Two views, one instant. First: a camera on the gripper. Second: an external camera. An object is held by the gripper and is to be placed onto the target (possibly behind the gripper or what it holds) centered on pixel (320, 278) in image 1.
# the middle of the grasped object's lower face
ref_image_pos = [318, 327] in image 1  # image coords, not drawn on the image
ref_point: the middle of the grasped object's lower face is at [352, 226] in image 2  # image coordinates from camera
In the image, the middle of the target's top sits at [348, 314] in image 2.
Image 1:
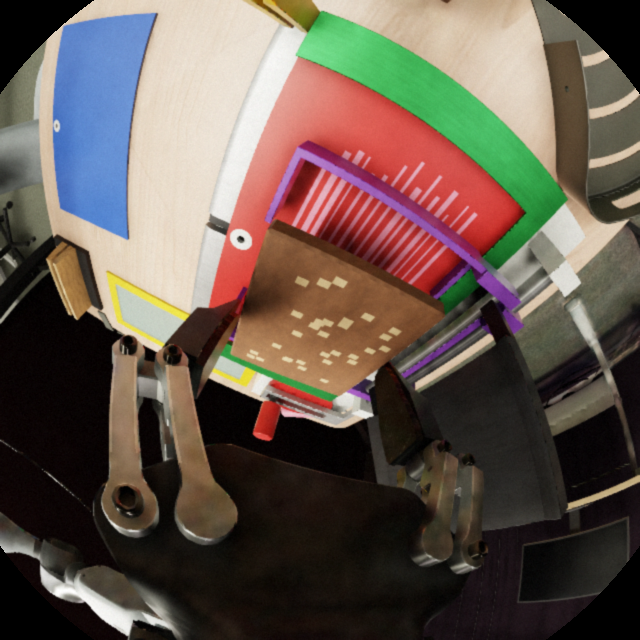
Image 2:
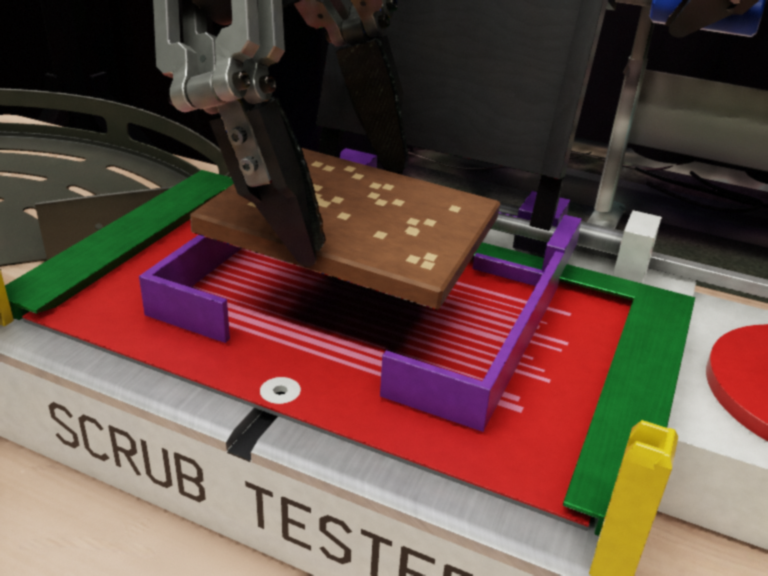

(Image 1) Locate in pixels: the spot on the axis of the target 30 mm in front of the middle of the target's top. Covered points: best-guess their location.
[311, 311]
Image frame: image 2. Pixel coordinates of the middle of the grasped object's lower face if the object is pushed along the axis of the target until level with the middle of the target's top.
[350, 306]
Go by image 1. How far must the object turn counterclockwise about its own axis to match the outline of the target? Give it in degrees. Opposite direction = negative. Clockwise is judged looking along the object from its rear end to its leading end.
-2.7
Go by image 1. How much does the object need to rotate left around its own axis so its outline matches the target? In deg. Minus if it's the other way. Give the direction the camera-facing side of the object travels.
-2.7
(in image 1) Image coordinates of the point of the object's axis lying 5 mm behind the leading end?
[317, 334]
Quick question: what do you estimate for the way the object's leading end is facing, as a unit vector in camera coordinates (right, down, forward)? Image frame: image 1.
[0.19, -0.75, 0.63]
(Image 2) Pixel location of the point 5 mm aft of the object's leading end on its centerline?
[353, 215]
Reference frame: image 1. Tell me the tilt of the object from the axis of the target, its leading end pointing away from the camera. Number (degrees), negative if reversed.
-3.2
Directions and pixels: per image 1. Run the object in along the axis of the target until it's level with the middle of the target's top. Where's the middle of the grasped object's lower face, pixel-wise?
[330, 280]
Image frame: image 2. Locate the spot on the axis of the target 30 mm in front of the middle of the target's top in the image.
[349, 254]
